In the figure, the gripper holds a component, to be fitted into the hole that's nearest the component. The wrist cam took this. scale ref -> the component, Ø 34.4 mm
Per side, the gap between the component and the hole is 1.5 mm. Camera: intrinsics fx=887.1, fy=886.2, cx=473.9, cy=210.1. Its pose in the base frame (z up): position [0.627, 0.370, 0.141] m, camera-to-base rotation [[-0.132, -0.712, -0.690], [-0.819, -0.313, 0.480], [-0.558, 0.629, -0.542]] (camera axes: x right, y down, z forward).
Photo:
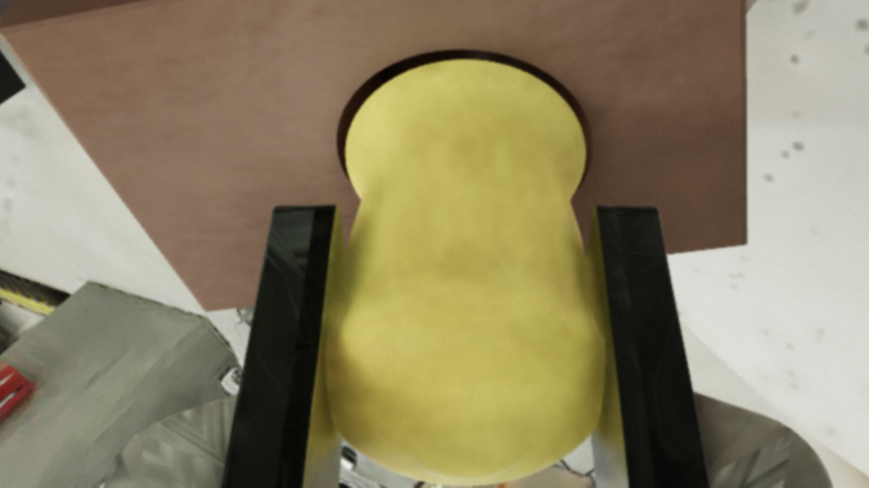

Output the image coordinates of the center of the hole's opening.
(464, 153)
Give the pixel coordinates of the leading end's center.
(465, 158)
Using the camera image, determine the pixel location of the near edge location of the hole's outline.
(469, 49)
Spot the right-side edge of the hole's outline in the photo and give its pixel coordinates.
(591, 158)
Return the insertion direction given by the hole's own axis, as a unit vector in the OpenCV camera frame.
[0.02, -0.73, 0.68]
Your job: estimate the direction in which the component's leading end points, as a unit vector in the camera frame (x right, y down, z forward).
[-0.01, -0.67, 0.74]
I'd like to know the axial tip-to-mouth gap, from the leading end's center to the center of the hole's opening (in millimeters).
2.0 mm
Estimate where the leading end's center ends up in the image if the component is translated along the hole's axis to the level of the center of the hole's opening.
(466, 149)
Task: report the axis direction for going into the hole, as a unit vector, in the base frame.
[0.05, 0.54, -0.84]
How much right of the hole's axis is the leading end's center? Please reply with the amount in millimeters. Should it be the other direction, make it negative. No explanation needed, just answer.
0.2
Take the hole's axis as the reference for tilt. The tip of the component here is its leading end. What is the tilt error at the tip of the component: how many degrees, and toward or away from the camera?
5° away from the camera
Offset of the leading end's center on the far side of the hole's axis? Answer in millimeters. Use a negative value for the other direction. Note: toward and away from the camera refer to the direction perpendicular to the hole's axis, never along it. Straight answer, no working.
-0.7
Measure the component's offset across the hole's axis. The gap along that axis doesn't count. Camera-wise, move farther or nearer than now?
Farther
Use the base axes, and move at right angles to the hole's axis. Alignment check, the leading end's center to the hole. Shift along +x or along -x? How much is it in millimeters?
-x, 0.7 mm
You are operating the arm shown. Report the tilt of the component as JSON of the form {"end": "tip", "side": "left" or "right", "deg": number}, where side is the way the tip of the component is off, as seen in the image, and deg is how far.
{"end": "tip", "side": "left", "deg": 2}
